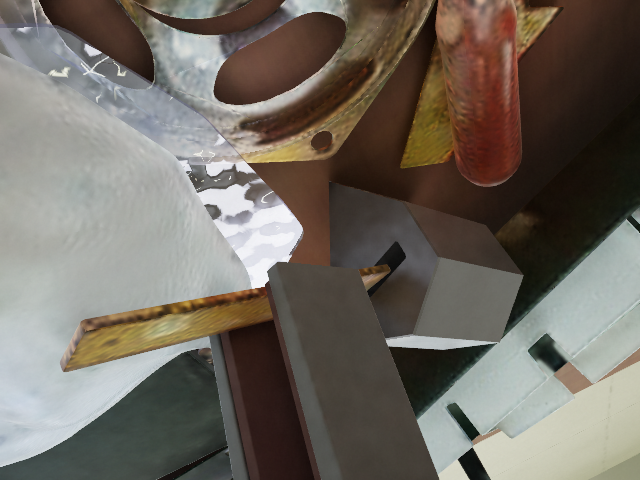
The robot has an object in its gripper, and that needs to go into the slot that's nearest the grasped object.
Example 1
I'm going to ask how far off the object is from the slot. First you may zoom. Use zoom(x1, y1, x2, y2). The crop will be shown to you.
zoom(190, 120, 490, 420)
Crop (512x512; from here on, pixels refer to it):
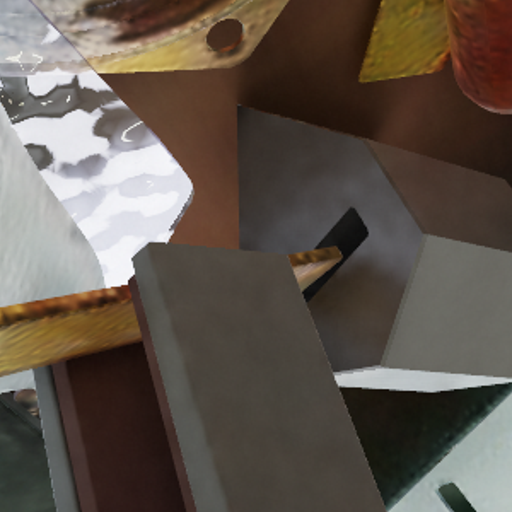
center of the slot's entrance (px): (322, 262)
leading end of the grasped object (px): (311, 275)
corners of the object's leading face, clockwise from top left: (278, 294), (340, 243), (347, 256), (284, 306)
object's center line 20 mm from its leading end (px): (214, 297)
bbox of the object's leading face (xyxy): [278, 243, 347, 306]
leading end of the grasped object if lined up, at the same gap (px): (315, 260)
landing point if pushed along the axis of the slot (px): (319, 277)
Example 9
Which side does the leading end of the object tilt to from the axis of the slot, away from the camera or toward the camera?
away
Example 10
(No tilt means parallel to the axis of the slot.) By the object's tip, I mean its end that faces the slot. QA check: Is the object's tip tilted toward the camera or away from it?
The tip is tilted 9.1° away from the camera.
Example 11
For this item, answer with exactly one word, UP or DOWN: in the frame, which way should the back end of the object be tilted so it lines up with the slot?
UP
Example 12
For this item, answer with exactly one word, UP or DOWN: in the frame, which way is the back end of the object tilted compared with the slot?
DOWN
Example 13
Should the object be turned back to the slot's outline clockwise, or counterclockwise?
counterclockwise
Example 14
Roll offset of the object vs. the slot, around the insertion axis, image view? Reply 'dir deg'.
cw 10.3
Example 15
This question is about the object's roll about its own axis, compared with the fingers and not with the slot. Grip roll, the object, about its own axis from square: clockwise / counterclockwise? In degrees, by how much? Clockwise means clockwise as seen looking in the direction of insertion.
1.8 degrees counterclockwise
